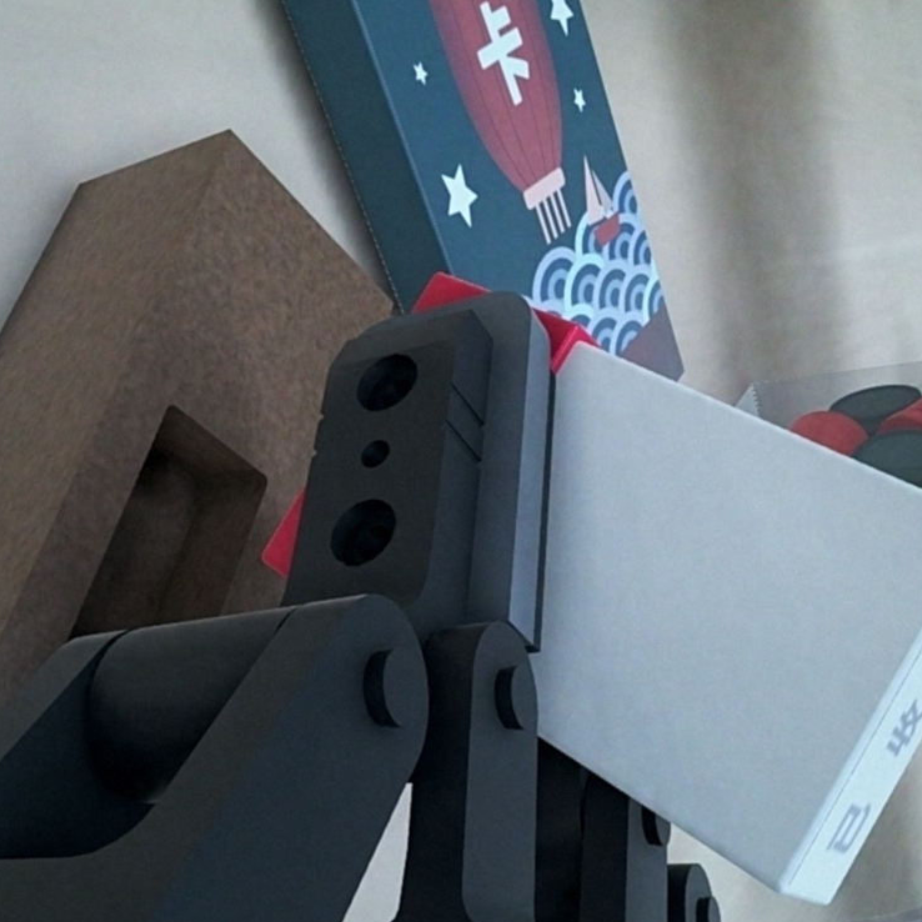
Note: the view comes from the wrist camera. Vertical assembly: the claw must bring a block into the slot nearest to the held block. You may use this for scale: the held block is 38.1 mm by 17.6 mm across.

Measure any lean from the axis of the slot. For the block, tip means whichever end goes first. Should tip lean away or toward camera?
toward

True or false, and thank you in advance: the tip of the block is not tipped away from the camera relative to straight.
False

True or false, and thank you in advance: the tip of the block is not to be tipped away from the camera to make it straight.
True

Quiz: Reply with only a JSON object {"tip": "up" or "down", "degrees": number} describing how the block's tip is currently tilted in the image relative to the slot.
{"tip": "up", "degrees": 25}

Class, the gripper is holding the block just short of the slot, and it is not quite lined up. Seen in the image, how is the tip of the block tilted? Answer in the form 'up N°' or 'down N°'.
up 25°

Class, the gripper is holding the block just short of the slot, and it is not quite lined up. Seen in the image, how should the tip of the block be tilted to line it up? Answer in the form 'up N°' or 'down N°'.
down 25°

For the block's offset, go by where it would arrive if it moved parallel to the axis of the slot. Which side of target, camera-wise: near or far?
Far.

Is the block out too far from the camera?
Yes

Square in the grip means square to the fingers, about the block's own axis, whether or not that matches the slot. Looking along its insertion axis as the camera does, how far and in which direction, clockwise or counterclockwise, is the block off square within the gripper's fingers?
It's 9° counterclockwise off square in the fingers.

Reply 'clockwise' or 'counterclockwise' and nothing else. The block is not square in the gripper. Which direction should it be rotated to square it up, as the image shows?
clockwise

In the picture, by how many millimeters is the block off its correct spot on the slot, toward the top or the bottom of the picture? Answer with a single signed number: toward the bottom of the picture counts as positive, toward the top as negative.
-13.9 mm

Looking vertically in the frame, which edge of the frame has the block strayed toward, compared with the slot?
The top edge

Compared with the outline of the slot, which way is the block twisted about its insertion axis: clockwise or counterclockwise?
It's twisted counterclockwise.

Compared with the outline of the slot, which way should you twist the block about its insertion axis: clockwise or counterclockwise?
Twist it clockwise.
